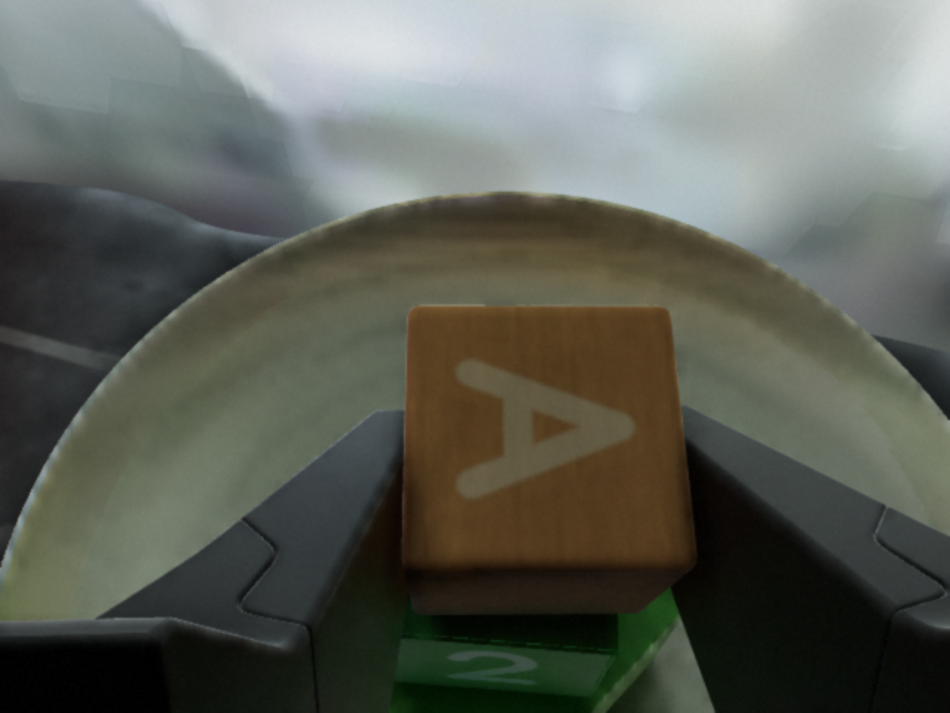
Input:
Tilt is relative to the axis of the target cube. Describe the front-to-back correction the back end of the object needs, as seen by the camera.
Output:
Leaning away from the camera
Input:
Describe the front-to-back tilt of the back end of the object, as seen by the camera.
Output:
Leaning toward the camera
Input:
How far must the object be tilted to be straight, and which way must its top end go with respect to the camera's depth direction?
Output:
6 degrees, top end away from the camera
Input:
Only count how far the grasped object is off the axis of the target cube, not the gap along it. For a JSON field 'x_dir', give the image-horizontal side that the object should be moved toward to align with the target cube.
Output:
left
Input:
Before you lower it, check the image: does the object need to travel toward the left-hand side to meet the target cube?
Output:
Yes
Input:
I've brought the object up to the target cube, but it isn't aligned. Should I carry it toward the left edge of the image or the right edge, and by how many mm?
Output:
The left edge, 2.5 mm
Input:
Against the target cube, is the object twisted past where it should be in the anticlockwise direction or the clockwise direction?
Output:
anticlockwise
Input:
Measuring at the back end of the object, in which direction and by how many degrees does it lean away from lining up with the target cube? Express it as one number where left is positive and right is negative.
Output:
-2°
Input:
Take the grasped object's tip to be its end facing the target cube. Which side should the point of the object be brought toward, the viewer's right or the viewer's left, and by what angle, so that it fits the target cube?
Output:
The viewer's right, 2°
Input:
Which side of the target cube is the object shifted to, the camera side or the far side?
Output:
The far side, 2.9 mm.
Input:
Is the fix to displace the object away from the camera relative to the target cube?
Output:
No
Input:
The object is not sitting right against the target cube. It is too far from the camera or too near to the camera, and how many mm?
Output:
Too far from the camera, by 2.9 mm.
